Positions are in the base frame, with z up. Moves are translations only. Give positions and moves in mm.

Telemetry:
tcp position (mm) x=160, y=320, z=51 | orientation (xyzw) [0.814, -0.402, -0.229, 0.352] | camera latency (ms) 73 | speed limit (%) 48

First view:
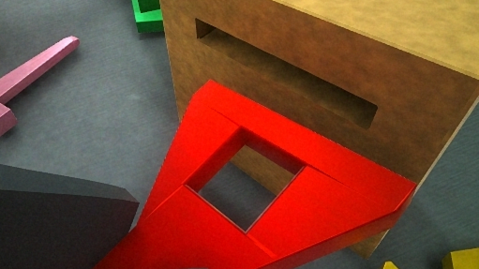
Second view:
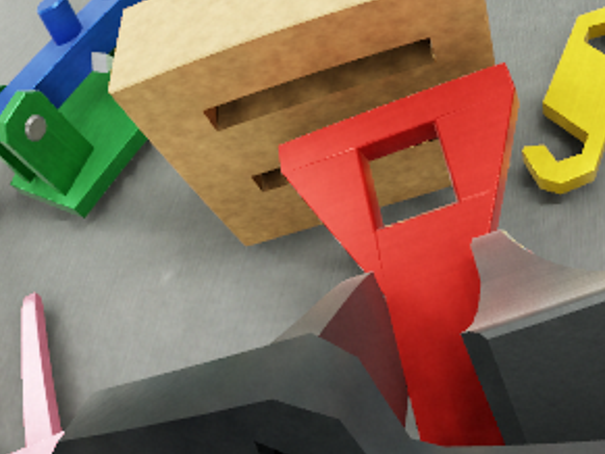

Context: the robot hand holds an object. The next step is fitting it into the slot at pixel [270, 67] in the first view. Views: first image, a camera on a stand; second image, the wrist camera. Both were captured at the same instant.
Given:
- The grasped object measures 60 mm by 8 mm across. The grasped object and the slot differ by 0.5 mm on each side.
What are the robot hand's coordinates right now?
x=160, y=320, z=51
